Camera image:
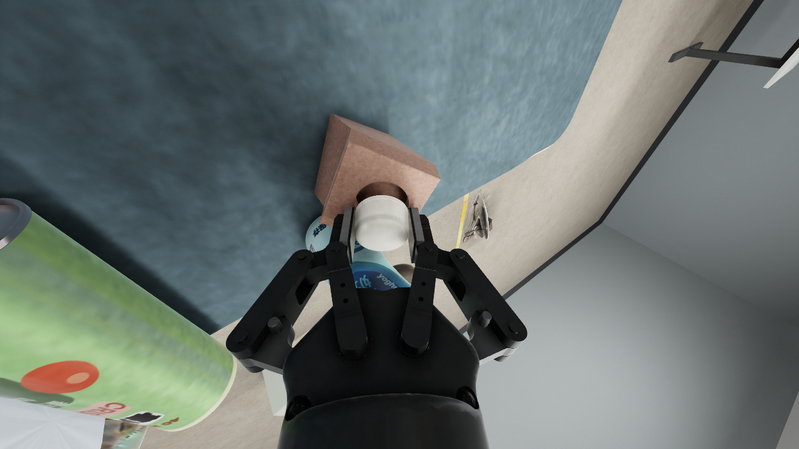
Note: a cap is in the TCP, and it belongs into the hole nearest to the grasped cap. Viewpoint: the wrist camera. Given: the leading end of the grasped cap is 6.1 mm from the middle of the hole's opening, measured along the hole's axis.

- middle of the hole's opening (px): (382, 205)
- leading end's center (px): (381, 214)
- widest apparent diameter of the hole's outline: 54 px
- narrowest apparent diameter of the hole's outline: 44 px
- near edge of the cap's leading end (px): (381, 194)
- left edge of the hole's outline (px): (354, 205)
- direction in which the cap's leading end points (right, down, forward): [-0.05, -0.76, 0.65]
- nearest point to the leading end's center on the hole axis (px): (382, 209)
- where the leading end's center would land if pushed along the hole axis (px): (381, 209)
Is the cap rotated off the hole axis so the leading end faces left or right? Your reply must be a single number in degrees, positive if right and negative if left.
0
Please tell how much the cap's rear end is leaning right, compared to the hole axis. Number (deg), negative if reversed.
0
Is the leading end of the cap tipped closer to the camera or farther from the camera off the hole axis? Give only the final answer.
closer
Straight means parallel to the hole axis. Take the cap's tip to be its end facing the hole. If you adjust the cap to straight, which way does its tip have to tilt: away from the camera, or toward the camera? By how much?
Away from the camera, 10 degrees
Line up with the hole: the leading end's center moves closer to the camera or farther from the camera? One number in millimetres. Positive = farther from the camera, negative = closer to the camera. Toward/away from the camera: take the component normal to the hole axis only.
-4
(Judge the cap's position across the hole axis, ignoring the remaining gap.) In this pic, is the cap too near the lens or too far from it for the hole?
Too far
